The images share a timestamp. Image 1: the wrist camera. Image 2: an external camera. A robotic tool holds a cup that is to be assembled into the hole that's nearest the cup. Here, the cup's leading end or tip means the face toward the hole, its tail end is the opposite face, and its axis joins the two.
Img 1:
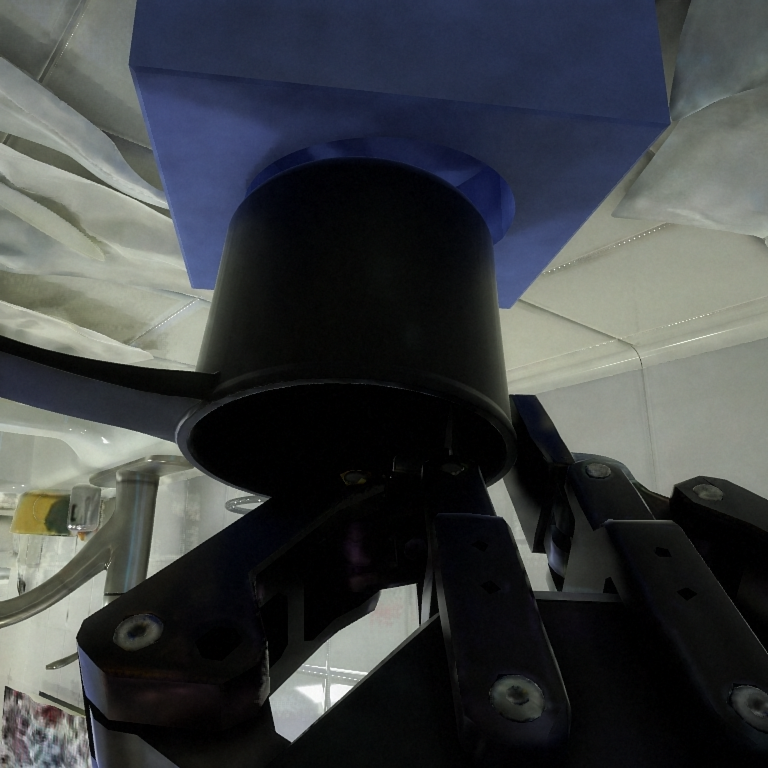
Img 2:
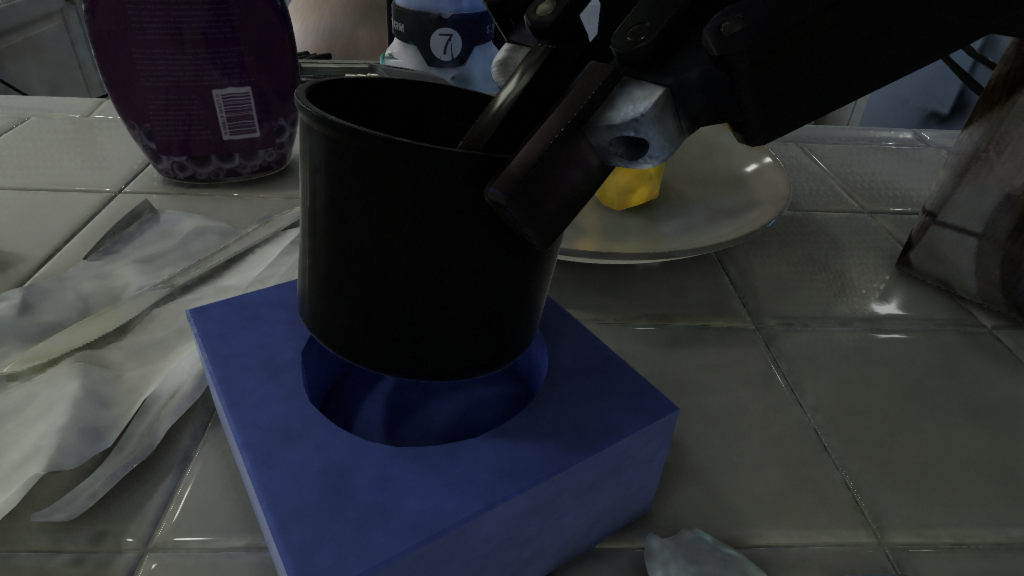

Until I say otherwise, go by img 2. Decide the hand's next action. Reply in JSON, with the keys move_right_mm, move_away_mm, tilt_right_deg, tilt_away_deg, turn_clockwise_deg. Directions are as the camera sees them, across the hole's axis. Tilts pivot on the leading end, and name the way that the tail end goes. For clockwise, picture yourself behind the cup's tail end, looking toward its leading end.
{"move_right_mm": 2.0, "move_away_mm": -5.1, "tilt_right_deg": -10, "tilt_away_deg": -7, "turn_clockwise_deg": 0}

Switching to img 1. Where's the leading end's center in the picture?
(359, 247)

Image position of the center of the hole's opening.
(379, 220)

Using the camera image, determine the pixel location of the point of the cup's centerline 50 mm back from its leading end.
(354, 412)

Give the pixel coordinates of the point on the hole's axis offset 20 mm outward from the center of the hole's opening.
(379, 287)

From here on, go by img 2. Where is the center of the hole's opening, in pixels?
(425, 351)

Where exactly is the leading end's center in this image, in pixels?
(417, 318)

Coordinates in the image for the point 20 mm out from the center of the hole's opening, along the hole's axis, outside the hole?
(423, 298)

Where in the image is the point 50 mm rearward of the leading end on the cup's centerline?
(444, 157)

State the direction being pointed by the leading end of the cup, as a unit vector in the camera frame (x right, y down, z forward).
[-0.21, 0.88, 0.44]

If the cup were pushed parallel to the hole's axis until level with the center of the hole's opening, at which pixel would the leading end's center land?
(418, 340)

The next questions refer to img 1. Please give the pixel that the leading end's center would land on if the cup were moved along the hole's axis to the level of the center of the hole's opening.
(360, 218)

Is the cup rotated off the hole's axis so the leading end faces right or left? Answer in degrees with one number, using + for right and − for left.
1

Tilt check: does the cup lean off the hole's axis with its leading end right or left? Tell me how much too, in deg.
right, 1 degree

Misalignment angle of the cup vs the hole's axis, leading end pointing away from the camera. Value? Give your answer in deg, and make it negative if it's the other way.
13

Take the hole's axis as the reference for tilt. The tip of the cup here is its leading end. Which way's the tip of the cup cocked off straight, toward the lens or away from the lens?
Away
